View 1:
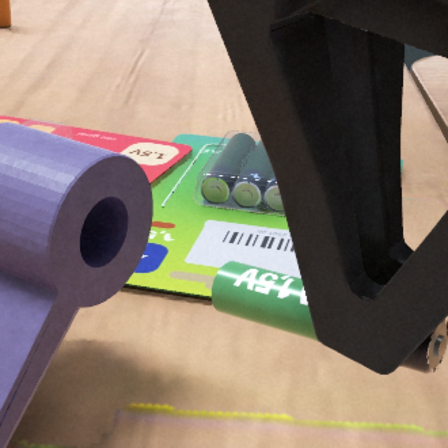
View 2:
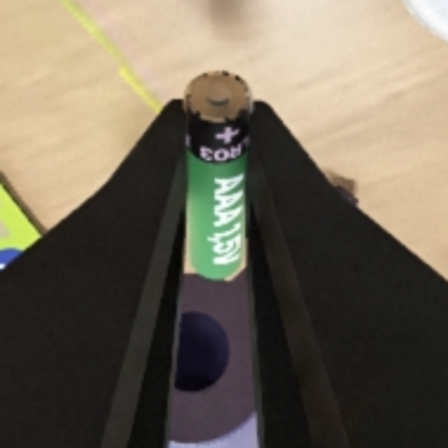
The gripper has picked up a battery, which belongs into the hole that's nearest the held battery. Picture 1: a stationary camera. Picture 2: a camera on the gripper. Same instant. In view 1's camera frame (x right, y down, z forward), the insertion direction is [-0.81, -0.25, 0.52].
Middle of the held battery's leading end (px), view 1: [224, 286]
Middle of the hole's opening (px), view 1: [104, 232]
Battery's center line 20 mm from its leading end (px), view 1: [316, 311]
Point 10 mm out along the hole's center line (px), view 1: [140, 244]
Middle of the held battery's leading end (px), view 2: [216, 252]
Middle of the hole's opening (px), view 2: [191, 350]
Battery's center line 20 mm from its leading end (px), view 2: [217, 188]
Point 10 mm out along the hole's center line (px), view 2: [191, 323]
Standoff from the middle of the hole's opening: 34.6 mm
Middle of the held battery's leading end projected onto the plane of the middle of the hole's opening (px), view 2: [213, 352]
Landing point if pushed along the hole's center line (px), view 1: [90, 238]

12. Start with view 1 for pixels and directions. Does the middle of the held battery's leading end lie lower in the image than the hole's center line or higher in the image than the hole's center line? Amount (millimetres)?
2.2 mm lower

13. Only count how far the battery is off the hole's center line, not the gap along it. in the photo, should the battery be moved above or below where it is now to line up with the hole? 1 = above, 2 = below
1

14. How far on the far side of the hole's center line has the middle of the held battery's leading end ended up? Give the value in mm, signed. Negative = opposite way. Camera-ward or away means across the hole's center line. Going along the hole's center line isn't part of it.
-4.1

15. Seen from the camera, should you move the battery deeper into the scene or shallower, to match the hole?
Deeper

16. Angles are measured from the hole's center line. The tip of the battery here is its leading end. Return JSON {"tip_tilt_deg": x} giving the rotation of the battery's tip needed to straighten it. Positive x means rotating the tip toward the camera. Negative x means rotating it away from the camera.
{"tip_tilt_deg": 2}

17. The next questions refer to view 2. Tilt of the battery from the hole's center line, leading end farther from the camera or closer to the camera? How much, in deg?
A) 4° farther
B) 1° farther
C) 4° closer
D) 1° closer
A

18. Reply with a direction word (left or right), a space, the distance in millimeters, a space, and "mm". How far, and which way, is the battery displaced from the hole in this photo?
right 4.6 mm

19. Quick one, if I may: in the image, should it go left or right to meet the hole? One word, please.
left
